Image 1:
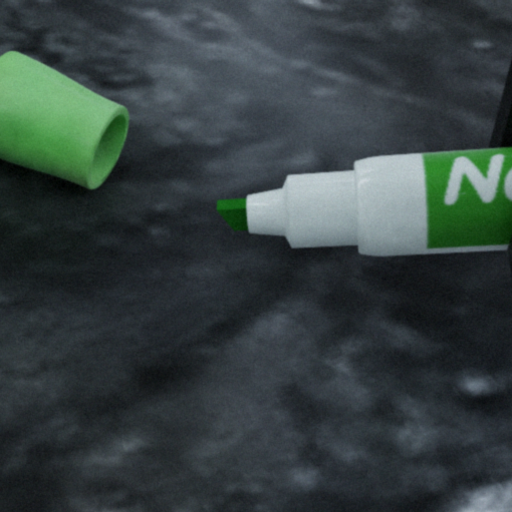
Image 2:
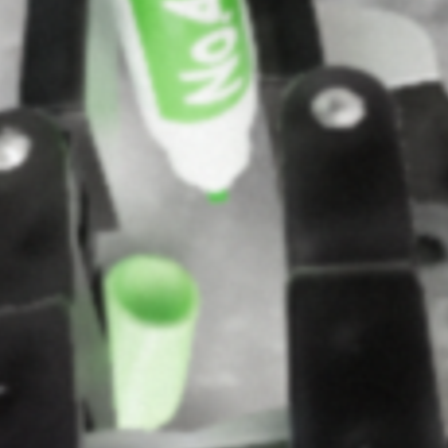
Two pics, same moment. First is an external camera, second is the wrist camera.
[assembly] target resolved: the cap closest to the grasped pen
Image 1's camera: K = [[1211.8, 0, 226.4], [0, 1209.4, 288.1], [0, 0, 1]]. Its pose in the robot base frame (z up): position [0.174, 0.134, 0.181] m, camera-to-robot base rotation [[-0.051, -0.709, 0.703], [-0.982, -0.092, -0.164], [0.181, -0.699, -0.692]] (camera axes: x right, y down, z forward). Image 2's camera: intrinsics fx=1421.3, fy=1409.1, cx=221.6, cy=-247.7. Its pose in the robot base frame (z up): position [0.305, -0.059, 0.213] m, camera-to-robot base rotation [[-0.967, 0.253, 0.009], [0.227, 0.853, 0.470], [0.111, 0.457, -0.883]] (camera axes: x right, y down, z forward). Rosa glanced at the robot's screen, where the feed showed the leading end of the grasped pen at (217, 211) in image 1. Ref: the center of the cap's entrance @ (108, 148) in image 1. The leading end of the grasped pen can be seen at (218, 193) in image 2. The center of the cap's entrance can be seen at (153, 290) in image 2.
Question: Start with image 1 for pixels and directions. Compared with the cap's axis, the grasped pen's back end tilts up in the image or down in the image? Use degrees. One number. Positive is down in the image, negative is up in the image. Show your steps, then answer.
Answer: Leading end at (217, 211)
30 mm back along its center line: (398, 200)
If it were straight, that would be at (383, 283)
The difference has a component of 82.0 px up in the image
At about 6.11 px/mm, that's 82.0 / 6.11 = 13.4 mm
Its back end leans asin(13.4 / 30) = 27° that way, so its leading end points down in the image
Final answer: -27
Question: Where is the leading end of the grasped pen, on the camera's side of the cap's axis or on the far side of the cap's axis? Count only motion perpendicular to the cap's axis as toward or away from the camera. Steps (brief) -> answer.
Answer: Image 1: leading end at (217, 211), cap at (108, 148)
Image 2: leading end at (218, 193), cap at (153, 290)
Let g be the gap along the axis, d the offset away from image 1's camera, and s the offset downward in image 1
s ≈ 2.5 mm
In image 1 it looks 20.7 mm out along the axis: 0.95 g + 0.3 d = 20.7
In image 2 it looks 5.4 mm across the axis (right is positive): -0.91 d + 0.41 s = 5.4
Solving: g = 23.3 mm, d = -4.8 mm
Final answer: Camera's side
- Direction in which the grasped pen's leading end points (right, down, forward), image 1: [-0.99, 0.05, 0.10]
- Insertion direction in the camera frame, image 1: [-0.90, -0.40, 0.17]
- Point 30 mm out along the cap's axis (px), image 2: (194, 151)
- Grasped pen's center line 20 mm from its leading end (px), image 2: (204, 127)
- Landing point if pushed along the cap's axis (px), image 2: (185, 299)
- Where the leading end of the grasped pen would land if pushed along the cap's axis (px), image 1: (95, 158)
